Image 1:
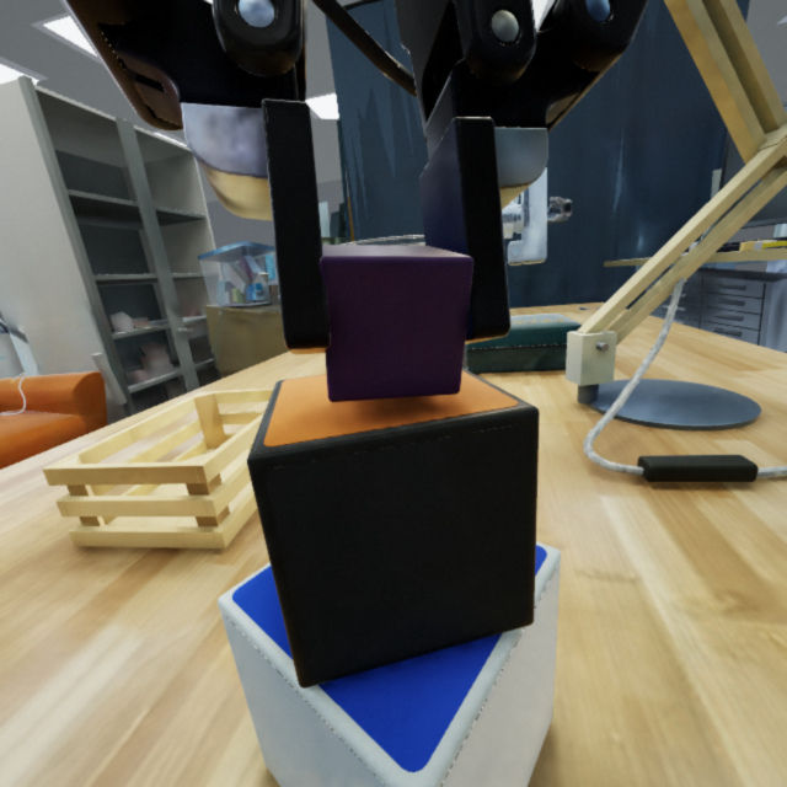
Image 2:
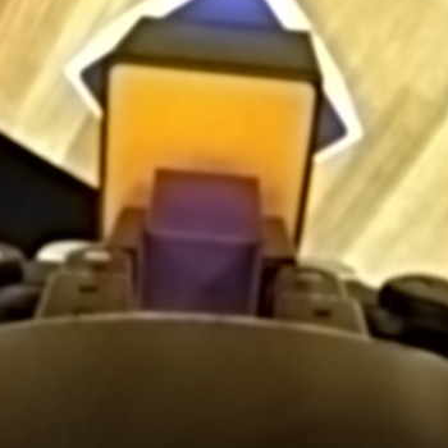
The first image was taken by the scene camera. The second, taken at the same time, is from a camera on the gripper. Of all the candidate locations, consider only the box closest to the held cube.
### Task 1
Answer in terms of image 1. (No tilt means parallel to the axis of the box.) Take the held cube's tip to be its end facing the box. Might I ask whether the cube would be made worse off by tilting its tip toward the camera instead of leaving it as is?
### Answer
No
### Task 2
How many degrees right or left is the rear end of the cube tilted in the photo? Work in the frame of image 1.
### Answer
6° right.
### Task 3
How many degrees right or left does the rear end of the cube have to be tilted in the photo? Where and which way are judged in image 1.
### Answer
6° left.
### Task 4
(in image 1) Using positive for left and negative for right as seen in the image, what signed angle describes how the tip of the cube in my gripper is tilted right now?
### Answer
6°
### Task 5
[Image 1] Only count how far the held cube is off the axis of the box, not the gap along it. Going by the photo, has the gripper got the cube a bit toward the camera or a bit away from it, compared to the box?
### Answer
A bit toward the camera, 8.8 mm.
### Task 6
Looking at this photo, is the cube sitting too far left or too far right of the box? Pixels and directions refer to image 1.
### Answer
It's sitting too far right.
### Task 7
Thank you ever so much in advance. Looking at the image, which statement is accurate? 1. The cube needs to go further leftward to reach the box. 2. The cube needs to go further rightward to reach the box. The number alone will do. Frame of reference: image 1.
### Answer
1
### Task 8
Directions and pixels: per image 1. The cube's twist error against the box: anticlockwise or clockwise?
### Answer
The twist error is clockwise.
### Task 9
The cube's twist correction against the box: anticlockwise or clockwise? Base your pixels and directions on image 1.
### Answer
The twist correction is anticlockwise.
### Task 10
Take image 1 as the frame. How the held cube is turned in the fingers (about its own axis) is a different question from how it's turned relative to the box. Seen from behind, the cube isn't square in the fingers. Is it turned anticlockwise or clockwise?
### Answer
clockwise
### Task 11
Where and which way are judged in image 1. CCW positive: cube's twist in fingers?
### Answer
-2°
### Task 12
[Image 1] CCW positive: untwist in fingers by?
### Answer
+2°
